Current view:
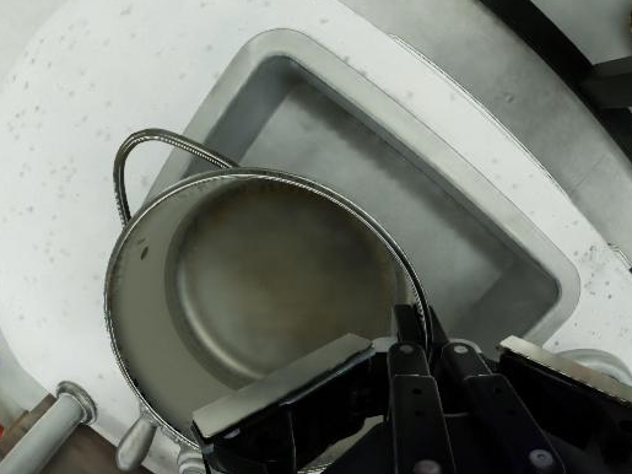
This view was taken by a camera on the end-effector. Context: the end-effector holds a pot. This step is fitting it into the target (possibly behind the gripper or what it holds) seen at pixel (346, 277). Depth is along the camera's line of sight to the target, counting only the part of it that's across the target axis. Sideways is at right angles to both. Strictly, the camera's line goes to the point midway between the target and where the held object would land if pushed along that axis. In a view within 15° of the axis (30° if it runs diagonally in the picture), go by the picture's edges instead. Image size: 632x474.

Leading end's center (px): [285, 290]
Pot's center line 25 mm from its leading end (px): [274, 309]
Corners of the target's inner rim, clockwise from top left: [271, 43], [567, 292], [402, 448], [134, 261]
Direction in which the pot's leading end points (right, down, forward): [0.04, -0.31, 0.95]
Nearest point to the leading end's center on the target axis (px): [342, 301]
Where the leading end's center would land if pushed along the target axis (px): [297, 267]

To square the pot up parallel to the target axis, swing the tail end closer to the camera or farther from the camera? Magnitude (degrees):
2° farther

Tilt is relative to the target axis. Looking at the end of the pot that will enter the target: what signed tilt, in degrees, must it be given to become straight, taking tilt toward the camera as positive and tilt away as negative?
2°
